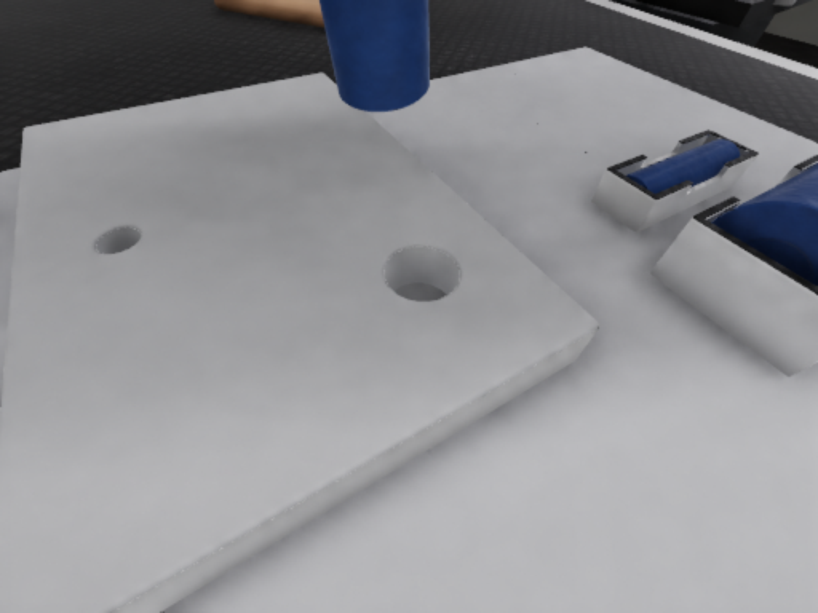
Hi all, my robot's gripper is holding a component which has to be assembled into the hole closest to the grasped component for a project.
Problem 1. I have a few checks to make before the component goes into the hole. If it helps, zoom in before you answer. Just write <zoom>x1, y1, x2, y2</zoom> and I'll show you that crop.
<zoom>150, 0, 630, 480</zoom>
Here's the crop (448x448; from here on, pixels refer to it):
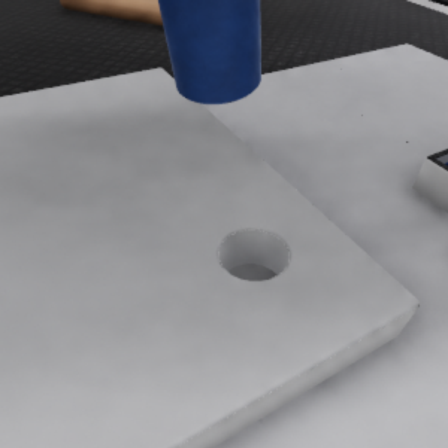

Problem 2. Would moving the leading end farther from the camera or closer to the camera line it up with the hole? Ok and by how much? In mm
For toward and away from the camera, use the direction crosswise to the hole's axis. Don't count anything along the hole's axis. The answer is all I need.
8.4 mm closer

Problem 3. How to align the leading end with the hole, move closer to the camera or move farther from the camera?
closer

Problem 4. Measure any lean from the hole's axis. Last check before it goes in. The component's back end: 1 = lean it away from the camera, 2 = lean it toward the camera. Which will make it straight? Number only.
1

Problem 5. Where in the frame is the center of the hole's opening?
(254, 252)

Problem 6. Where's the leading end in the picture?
(218, 83)

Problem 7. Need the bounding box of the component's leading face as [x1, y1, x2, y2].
[176, 63, 261, 106]

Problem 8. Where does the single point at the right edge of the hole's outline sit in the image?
(290, 253)

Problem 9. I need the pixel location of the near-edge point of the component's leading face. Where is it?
(217, 106)

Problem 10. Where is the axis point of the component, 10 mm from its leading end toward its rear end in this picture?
(211, 17)

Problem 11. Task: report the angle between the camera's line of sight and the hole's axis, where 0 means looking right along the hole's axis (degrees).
44

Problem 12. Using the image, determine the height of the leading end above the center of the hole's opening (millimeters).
34.9

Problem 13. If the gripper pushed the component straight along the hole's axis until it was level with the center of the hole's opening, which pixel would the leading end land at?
(222, 227)
